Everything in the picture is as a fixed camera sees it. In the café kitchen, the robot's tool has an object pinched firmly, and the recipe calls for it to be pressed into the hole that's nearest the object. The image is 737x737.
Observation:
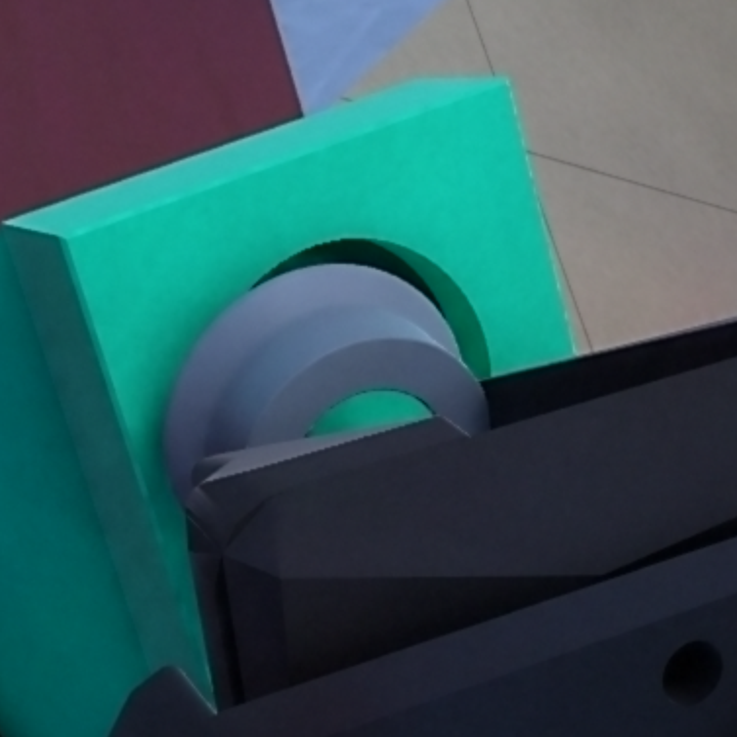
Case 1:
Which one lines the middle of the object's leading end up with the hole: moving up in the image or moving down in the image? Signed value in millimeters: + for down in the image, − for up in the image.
-3.8
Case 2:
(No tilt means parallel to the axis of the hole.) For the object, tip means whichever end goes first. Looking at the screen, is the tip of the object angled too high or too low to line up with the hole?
Too high
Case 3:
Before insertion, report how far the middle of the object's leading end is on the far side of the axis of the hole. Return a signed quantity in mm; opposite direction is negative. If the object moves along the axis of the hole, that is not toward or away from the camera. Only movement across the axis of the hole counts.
-7.0
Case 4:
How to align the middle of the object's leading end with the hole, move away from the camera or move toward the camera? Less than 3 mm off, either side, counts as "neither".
away
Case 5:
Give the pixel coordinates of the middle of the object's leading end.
[316, 418]
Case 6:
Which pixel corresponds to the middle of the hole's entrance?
[353, 397]
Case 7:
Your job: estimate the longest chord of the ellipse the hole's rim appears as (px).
318
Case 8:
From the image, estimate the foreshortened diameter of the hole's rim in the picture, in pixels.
280
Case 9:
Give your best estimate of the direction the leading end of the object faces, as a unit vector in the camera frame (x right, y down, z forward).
[-0.40, -0.36, 0.84]
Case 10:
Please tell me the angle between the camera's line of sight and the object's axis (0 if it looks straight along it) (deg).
33
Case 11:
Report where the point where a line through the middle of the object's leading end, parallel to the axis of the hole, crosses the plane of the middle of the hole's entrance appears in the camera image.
[294, 410]
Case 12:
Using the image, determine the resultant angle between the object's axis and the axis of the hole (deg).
13
